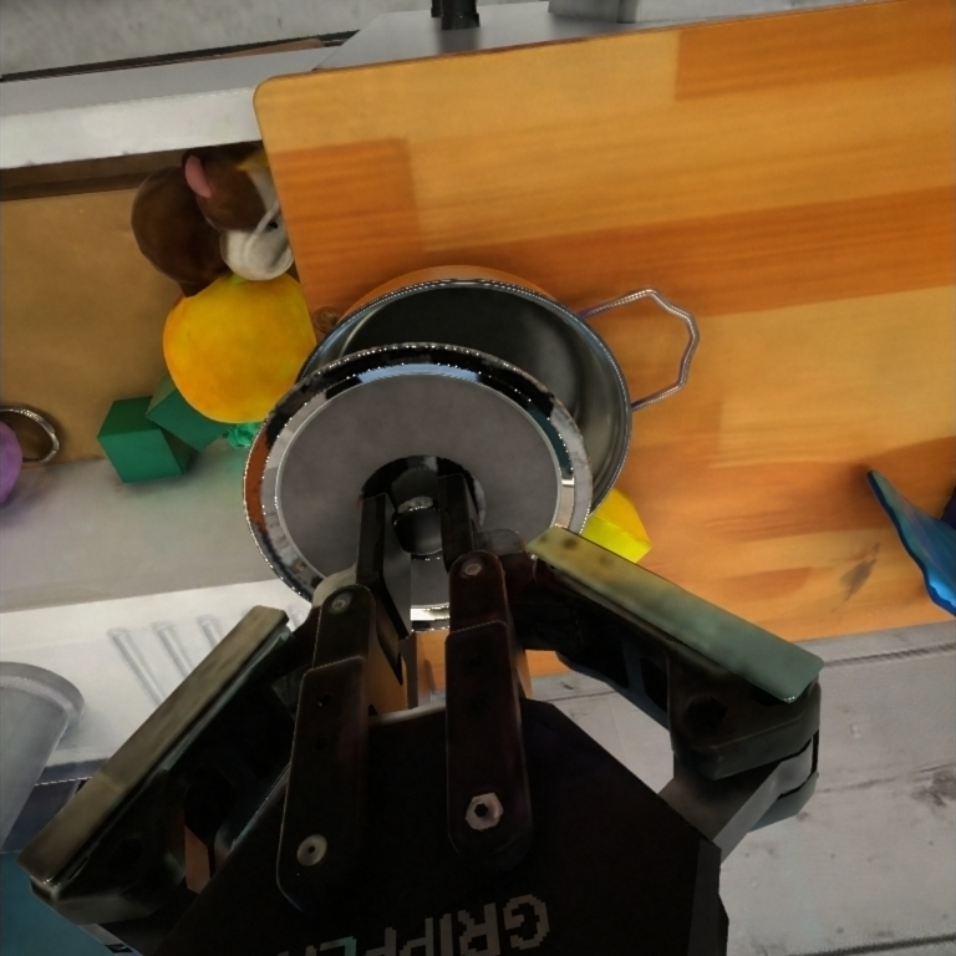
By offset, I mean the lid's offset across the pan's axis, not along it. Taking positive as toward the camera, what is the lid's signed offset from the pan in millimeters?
-12.8 mm
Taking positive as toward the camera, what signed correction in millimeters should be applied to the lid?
+12.8 mm
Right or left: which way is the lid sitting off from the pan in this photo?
left
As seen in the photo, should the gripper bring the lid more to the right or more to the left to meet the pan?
It should bring it more to the right.
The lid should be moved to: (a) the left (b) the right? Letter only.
b
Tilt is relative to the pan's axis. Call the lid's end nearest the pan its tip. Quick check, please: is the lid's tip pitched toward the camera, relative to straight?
No
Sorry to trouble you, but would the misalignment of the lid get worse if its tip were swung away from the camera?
Yes
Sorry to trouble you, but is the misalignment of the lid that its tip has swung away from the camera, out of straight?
Yes
